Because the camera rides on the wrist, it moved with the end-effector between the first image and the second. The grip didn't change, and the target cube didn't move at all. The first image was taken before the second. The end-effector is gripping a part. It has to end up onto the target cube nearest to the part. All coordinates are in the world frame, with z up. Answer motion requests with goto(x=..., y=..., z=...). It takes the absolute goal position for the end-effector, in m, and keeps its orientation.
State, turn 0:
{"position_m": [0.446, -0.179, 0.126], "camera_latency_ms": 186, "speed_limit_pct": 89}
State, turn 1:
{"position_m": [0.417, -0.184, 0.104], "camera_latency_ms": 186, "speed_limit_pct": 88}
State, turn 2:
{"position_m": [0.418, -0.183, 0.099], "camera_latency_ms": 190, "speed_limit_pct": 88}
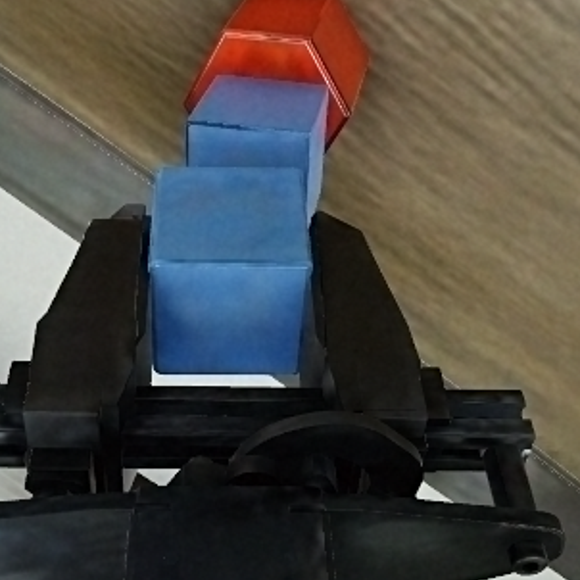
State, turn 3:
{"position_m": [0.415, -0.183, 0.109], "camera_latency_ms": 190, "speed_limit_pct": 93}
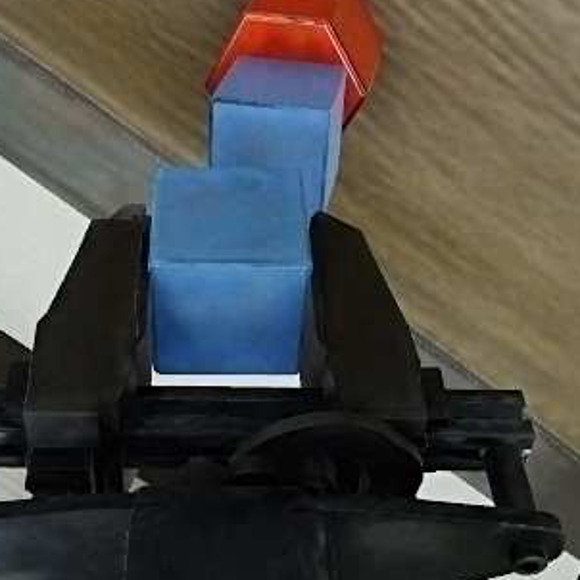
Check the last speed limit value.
93%
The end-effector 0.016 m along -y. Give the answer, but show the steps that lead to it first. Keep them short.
Now at [0.415, -0.183, 0.109]
Move by [0.000, -0.016, 0.000]
x: 0.415 + 0.000 = 0.415
y: -0.183 - 0.016 = -0.199
z: 0.109 + 0.000 = 0.109
So: goto(x=0.415, y=-0.199, z=0.109)
